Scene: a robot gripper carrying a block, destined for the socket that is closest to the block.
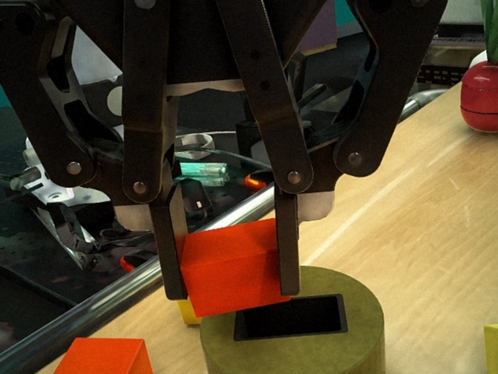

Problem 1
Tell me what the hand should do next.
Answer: Swing the block's tail end 17 degrees away from the camera, pivoting on its lower end. Twist it 7 degrees clockwise, as seen from its tail end. Shift the block 17 mm right and 5 mm toward the camera. Then guide it straight in.
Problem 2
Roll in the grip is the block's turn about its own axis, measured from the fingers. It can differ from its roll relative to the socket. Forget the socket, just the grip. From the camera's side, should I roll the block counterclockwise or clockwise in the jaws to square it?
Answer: clockwise
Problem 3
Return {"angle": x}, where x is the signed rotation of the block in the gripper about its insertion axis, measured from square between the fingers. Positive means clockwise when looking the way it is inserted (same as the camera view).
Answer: {"angle": -9}
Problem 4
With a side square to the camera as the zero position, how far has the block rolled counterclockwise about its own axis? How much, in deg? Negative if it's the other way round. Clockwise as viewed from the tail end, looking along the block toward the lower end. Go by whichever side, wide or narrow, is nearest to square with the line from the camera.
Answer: -4
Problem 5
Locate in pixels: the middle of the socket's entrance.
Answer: [289, 316]
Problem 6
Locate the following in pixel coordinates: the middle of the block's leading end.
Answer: [241, 290]
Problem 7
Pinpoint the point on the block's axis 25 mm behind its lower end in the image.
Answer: [231, 248]
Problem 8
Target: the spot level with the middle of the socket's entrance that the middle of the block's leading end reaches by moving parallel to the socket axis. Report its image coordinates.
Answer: [245, 314]
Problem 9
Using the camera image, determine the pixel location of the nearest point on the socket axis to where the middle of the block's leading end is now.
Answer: [286, 292]
